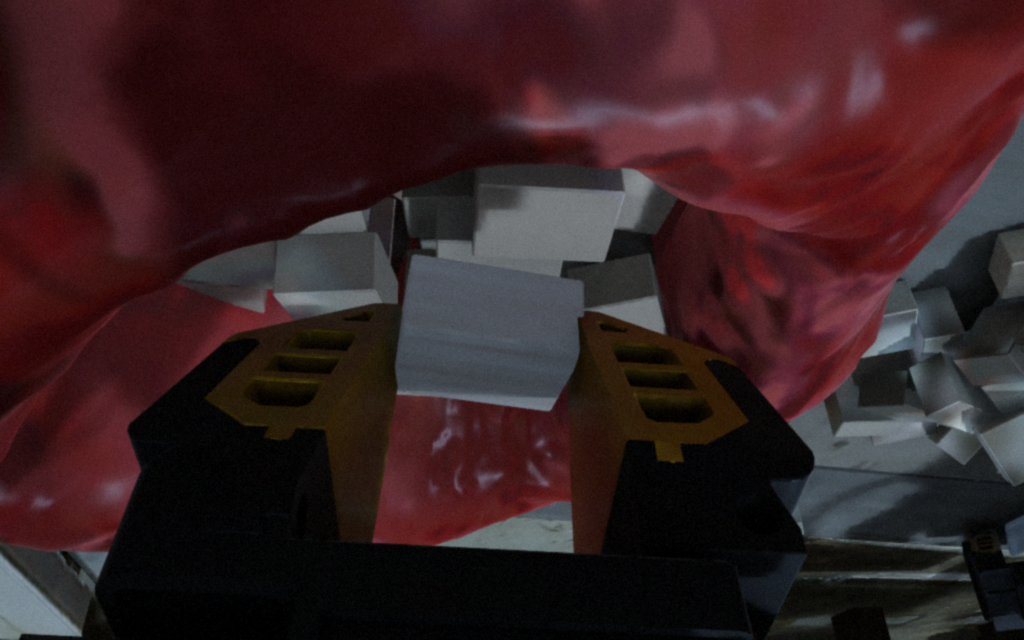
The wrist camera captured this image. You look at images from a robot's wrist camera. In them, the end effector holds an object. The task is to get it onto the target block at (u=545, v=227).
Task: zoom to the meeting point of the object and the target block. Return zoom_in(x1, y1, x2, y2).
zoom_in(220, 0, 690, 470)
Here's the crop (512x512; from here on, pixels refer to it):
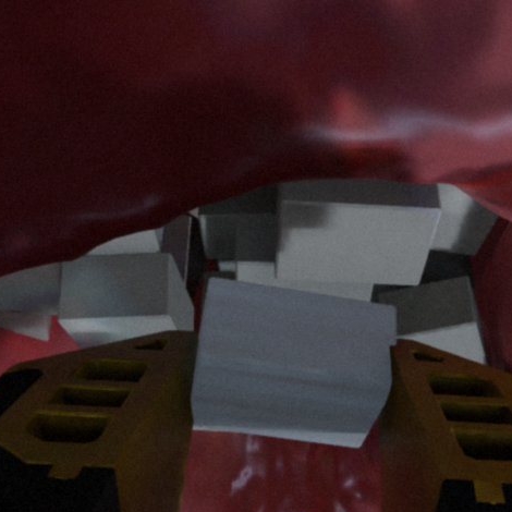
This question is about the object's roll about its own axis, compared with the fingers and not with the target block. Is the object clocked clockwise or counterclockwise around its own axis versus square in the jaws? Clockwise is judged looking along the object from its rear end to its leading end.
Clockwise
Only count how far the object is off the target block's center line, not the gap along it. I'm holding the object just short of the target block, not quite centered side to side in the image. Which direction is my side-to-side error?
Leftward.
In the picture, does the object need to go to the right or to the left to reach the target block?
It needs to go to the right.
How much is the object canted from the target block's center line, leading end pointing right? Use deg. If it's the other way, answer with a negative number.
3
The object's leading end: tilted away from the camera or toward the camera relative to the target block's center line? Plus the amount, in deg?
1° toward
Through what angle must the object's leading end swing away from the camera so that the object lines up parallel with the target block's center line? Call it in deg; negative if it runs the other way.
1
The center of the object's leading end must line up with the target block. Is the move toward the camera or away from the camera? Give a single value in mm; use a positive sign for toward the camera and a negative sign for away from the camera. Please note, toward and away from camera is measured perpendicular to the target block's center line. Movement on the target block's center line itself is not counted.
-12.7
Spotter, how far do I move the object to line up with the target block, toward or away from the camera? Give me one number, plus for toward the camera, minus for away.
-12.7 mm
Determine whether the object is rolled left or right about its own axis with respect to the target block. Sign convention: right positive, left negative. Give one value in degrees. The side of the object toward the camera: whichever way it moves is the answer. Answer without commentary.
7
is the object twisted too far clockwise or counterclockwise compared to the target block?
clockwise
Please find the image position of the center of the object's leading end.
(291, 329)
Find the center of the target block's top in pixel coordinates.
(354, 247)
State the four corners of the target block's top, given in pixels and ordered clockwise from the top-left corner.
(280, 201), (443, 210), (419, 287), (273, 281)
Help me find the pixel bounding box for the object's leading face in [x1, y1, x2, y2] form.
[195, 274, 397, 376]
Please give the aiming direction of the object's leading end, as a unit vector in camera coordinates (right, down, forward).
[0.04, -0.84, 0.55]
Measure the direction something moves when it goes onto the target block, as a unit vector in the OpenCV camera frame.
[-0.02, -0.82, 0.57]
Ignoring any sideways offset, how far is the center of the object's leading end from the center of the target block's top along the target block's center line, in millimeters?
32.0 mm
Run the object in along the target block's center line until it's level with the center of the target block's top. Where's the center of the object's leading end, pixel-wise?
(290, 211)
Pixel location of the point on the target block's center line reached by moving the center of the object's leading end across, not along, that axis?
(361, 362)
